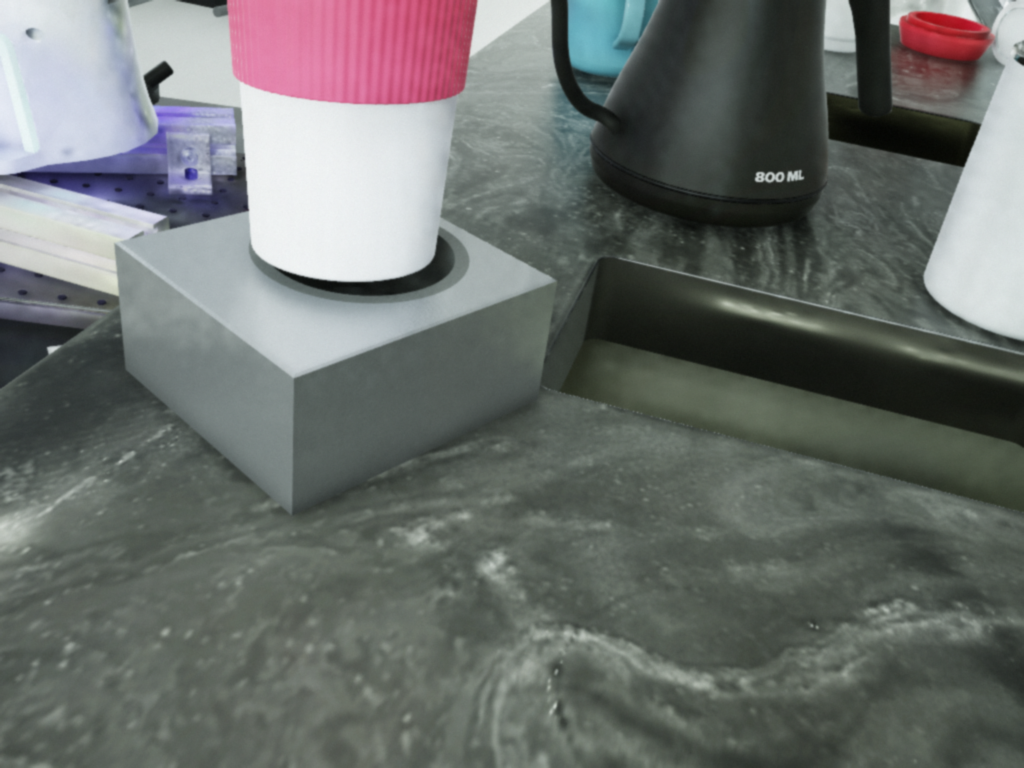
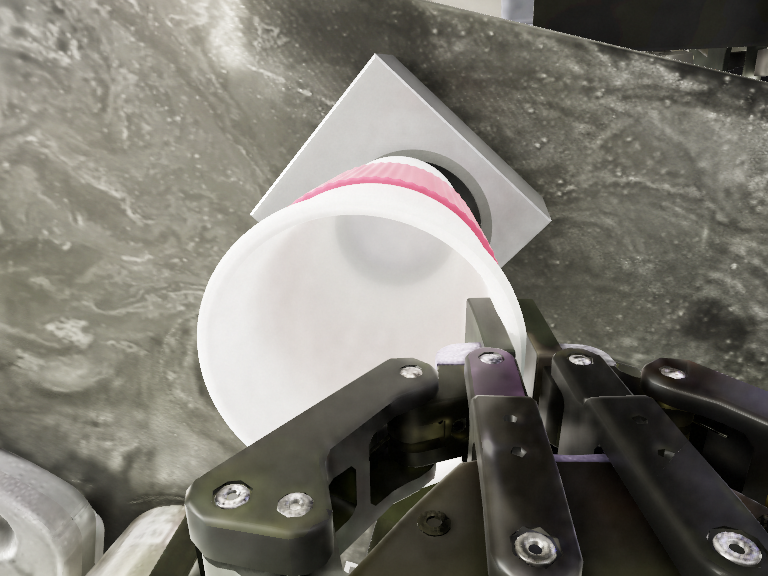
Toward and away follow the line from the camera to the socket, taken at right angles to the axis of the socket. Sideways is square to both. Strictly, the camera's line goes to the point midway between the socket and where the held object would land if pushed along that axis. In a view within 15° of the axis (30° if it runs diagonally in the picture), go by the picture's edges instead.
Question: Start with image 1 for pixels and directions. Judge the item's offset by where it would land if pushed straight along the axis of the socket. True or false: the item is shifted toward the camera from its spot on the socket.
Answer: True
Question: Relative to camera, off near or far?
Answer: Near
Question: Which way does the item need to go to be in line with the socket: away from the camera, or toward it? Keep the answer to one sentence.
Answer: It needs to go away from the camera.
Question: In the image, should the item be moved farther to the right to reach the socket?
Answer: Yes
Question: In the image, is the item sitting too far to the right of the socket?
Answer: No
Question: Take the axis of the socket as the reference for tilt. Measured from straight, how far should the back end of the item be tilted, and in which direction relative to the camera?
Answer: 5°, toward the camera
